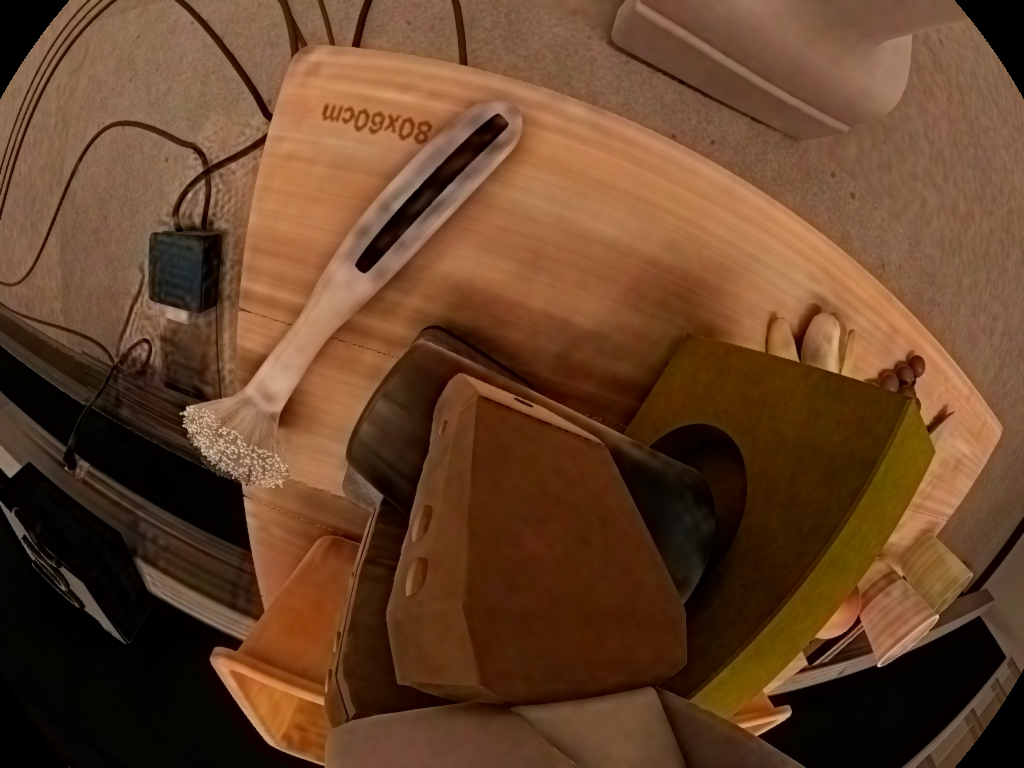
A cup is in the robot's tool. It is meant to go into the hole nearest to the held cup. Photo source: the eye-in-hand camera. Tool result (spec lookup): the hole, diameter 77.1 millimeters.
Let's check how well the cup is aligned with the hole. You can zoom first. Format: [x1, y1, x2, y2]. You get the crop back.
[210, 138, 840, 768]
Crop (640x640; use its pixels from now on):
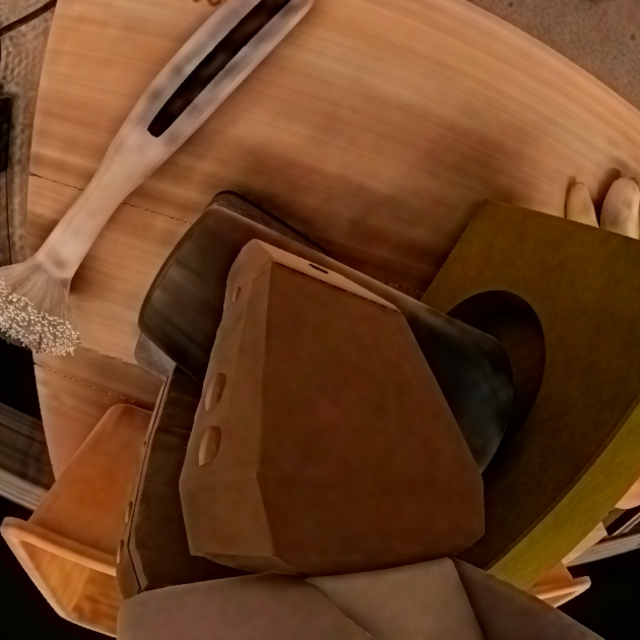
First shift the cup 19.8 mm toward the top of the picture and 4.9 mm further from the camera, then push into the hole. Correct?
No. Swing the cup's tail end 3° toward the bottom of the picture and 7° nearer to the camera, pivoting on its leading end. Then make that move, and slide it straight in.
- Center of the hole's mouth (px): [463, 377]
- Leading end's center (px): [436, 421]
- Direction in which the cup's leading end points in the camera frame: [0.84, 0.53, 0.10]
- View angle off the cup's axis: 57°
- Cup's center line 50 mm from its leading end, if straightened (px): [323, 372]
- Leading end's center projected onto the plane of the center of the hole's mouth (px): [447, 426]
